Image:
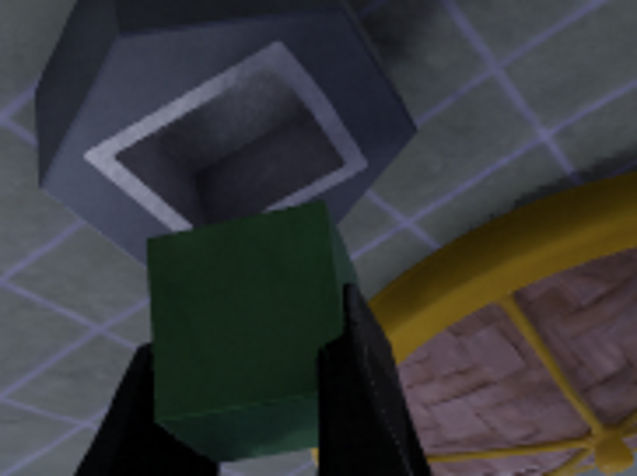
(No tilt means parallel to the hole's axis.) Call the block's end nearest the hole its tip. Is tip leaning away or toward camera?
toward

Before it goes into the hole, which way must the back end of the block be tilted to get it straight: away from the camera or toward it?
The back end must be tilted 9° toward the camera.

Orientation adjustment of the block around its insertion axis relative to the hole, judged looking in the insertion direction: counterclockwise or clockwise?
counterclockwise

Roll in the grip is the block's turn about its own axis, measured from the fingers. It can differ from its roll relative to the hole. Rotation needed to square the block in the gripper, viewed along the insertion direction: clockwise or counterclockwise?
Counterclockwise

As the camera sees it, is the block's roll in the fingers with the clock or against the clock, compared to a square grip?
with the clock

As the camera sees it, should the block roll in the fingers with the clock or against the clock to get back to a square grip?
against the clock

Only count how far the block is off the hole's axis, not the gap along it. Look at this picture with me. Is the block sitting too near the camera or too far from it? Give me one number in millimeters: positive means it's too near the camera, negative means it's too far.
-8.7 mm

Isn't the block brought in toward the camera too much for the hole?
No

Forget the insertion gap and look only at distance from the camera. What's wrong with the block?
Too far from the camera.

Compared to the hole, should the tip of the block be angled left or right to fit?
Left.

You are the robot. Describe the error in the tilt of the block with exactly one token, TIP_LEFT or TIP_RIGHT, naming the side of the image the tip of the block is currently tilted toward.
TIP_RIGHT
